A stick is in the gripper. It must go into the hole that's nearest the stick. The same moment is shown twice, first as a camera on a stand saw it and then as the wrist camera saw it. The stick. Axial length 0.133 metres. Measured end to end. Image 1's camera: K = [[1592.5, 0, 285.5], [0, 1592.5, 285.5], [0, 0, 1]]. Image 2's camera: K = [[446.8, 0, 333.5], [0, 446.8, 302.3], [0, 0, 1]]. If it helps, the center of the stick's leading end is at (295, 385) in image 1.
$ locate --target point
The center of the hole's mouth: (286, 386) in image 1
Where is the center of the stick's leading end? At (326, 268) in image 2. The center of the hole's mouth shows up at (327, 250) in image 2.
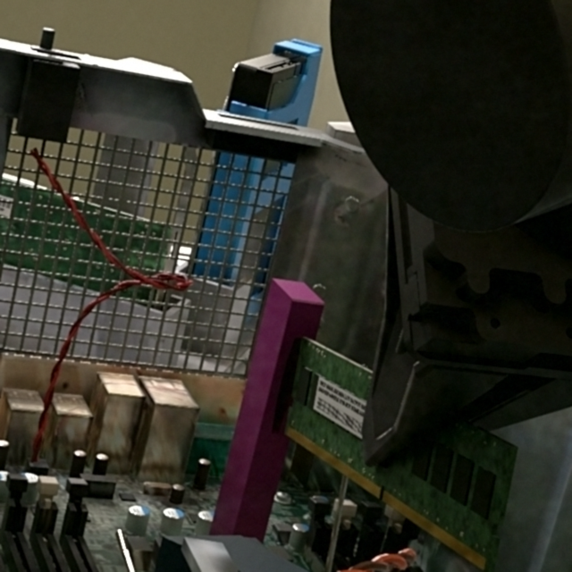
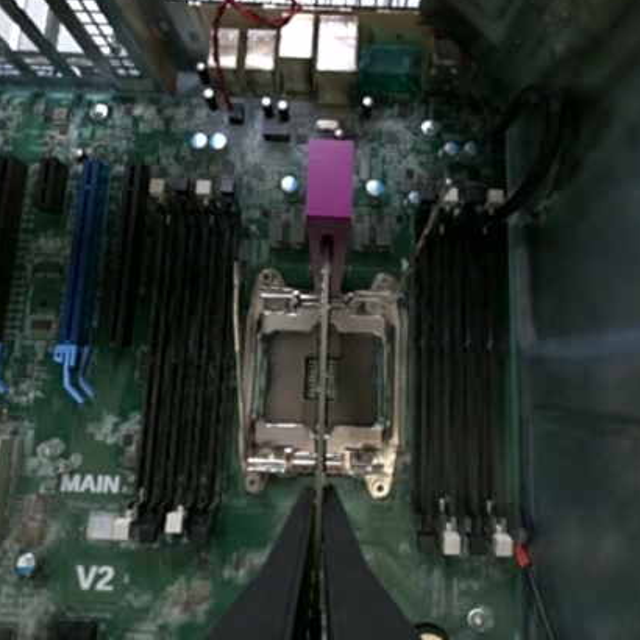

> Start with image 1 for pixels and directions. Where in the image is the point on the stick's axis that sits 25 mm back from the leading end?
(326, 404)
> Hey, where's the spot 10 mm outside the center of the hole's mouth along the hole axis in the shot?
(297, 398)
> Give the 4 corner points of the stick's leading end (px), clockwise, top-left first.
(302, 336), (306, 337), (288, 434), (284, 433)
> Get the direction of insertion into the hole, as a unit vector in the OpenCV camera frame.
[-0.32, -0.32, 0.89]
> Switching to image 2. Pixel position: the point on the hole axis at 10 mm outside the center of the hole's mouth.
(326, 282)
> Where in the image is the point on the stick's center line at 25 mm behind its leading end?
(324, 351)
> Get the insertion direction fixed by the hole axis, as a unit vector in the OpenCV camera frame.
[0.04, -0.99, 0.16]
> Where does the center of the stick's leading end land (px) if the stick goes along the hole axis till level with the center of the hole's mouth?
(327, 248)
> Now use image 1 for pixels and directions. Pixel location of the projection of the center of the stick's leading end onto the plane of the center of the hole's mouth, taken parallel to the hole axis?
(288, 378)
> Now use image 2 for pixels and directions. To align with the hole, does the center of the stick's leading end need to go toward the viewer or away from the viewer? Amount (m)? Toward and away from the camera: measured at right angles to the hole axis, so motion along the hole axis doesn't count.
Away, 0.0027 m
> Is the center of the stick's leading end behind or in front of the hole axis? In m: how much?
In front, 0.0027 m
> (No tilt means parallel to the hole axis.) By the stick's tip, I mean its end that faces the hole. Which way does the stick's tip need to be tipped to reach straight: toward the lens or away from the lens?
Toward the lens, by 10°.
